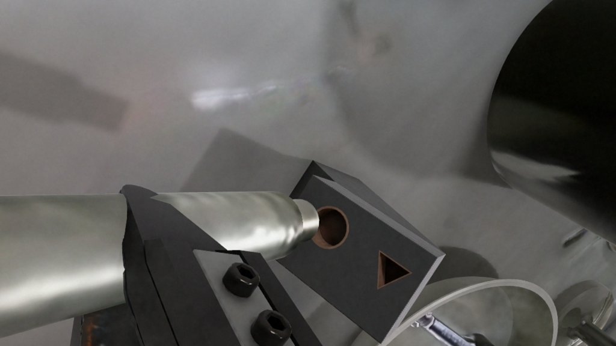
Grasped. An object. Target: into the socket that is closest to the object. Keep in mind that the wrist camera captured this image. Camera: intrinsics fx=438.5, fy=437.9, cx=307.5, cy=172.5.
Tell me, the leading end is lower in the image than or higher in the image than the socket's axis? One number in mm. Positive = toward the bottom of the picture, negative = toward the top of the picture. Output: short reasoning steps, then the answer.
Leading end at (299, 220), socket at (328, 227)
Gap along the axis ≈ 35.4 mm
Pushed straight in, it lands at (330, 223)
Its miss has a component of 4.4 px toward the top of the picture
Scale that way ≈ 2.22 px/mm
Offset = 4.4 / 2.22 = 2.0 mm
Final answer: -2.0
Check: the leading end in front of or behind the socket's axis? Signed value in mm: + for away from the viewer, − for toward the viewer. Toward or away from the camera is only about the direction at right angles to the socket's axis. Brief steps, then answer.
Leading end at (299, 220), socket at (328, 227)
Gap along the axis ≈ 35.4 mm
Pushed straight in, it lands at (330, 223)
Its miss has a component of 2.3 px toward the viewer
Scale that way ≈ 2.08 px/mm
Offset = 2.3 / 2.08 = 1.1 mm
Final answer: -1.1
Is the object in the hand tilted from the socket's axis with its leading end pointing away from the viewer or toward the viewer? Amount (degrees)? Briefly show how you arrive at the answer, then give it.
Leading end at (299, 220)
50 mm back along its center line: (215, 233)
If it were straight, that would be at (225, 215)
The difference has a component of 9.9 px away from the viewer
At about 3.06 px/mm, that's 9.9 / 3.06 = 3.2 mm
Its rear end leans asin(3.2 / 50) = 4° that way, so its leading end points toward the viewer
Final answer: toward, 4°
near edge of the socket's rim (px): (346, 228)
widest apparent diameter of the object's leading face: 44 px
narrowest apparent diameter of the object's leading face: 38 px
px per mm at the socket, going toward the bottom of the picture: 2.2
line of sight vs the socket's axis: 20°
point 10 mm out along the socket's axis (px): (320, 227)
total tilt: 7°
